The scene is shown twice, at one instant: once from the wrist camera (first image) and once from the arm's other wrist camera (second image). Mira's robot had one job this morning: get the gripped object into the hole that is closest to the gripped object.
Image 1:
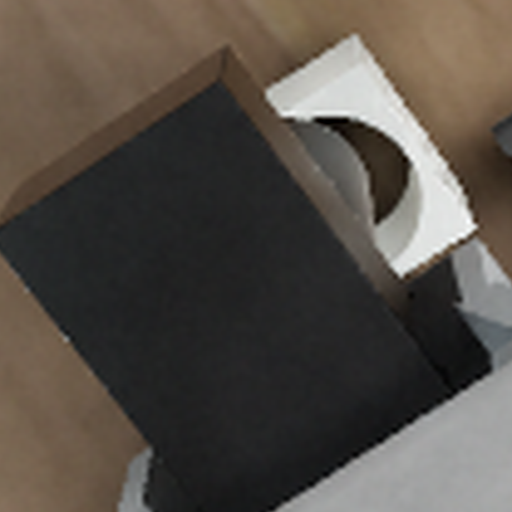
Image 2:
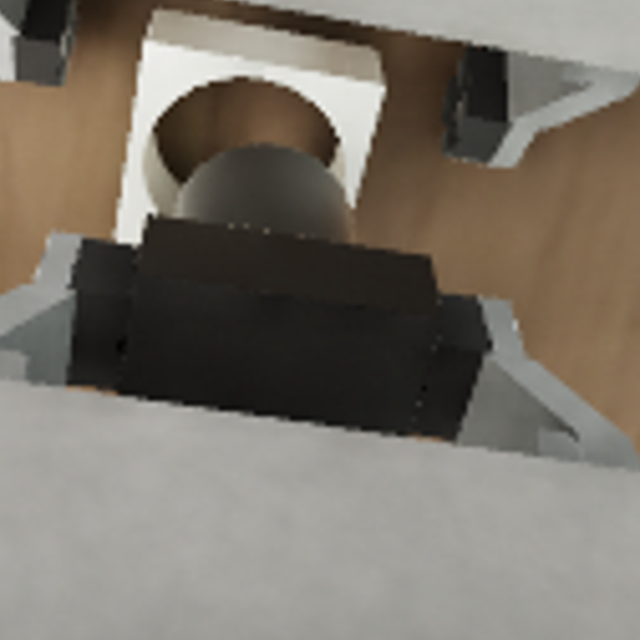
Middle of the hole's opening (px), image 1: (331, 202)
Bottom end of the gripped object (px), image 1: (287, 193)
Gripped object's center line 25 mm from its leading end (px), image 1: (286, 253)
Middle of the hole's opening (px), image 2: (243, 170)
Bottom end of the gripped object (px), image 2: (263, 220)
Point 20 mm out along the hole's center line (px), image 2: (240, 219)
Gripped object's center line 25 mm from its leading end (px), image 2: (261, 290)
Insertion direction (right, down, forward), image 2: [0.03, -0.49, 0.87]
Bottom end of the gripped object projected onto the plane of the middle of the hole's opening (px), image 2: (263, 212)
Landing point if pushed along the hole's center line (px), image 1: (287, 186)
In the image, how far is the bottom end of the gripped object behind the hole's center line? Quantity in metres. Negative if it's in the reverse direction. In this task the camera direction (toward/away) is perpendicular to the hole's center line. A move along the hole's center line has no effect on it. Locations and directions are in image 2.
0.0095
